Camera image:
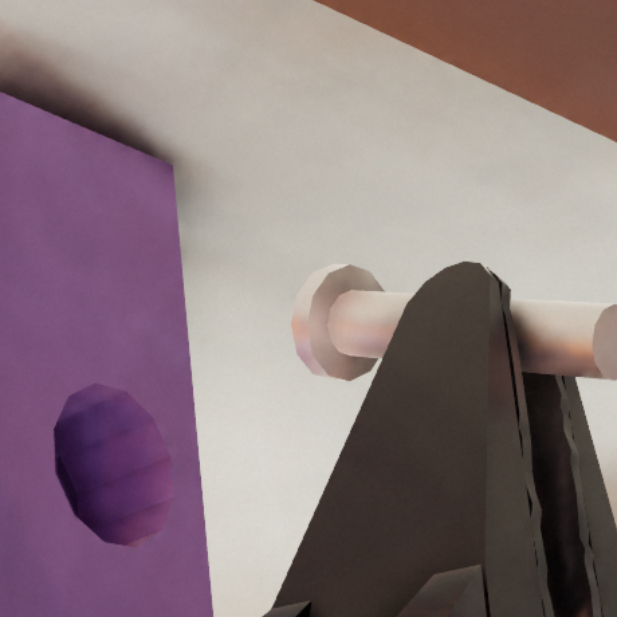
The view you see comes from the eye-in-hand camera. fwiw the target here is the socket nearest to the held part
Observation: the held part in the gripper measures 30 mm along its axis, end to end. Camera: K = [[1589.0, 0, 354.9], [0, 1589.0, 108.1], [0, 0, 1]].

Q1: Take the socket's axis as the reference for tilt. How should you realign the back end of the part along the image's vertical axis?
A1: Tilt it up
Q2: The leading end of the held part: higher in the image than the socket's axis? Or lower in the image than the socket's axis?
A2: higher
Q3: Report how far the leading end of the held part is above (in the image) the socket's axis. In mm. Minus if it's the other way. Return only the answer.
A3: 4.1
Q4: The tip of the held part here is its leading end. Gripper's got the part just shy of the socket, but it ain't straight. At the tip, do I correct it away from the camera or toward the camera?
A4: Toward
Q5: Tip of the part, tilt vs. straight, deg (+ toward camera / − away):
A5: -17°
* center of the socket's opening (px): (115, 464)
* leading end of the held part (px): (333, 321)
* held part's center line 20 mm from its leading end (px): (510, 334)
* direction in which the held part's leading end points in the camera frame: [-0.70, 0.05, 0.71]
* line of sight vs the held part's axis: 44°
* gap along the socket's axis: 28.4 mm
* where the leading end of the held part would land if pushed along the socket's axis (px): (103, 421)
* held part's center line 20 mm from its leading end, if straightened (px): (524, 238)
